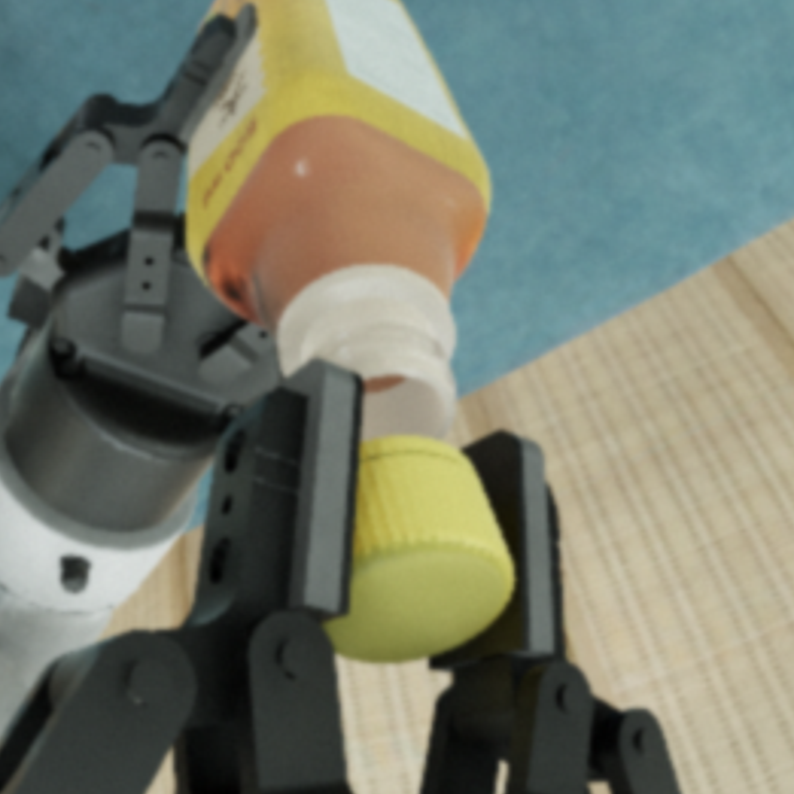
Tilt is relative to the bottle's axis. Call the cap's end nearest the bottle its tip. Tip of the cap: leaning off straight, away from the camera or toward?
Away

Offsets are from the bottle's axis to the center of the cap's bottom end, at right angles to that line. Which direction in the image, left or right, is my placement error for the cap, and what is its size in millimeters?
Left, 3.0 mm

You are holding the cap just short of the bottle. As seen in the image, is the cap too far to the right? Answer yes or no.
No

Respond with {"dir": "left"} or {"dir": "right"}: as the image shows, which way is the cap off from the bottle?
{"dir": "left"}

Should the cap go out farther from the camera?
No

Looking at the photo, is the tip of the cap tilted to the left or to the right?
To the left.

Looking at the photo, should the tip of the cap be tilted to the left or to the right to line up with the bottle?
To the right.
